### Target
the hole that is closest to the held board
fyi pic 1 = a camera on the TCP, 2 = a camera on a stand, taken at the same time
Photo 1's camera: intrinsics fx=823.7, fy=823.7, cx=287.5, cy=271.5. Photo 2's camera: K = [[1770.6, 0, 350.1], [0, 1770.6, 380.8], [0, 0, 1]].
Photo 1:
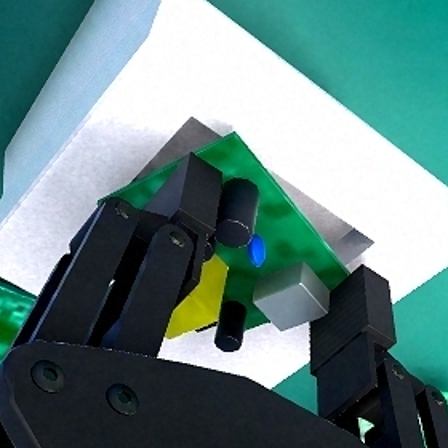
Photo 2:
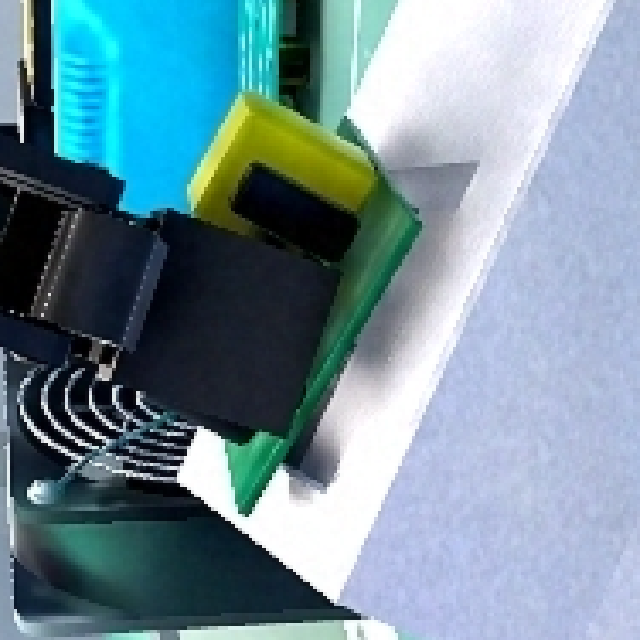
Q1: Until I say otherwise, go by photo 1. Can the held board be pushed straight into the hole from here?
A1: No. Twist the held board 17 deg anticlockwise, as seen from its tail end. Then guide it straight in.
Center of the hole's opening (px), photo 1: (235, 231)
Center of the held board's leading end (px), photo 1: (232, 243)
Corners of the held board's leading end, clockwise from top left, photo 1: (97, 199), (235, 129), (360, 284), (231, 332)
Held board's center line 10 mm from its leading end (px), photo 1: (226, 276)
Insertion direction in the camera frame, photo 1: [0.07, -0.71, 0.70]
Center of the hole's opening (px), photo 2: (338, 315)
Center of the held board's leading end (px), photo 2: (305, 302)
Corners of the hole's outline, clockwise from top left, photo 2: (349, 174), (480, 160), (325, 494), (225, 438)
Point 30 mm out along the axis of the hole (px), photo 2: (102, 199)
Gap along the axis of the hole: 0.004 m
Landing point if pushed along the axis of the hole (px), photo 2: (337, 318)
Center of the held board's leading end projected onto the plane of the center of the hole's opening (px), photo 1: (235, 230)

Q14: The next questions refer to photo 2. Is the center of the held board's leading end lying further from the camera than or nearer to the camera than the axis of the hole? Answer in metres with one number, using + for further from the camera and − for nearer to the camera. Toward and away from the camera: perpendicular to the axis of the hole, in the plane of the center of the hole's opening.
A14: 0.000

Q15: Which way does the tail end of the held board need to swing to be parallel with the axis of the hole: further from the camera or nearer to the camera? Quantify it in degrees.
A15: 1 deg further
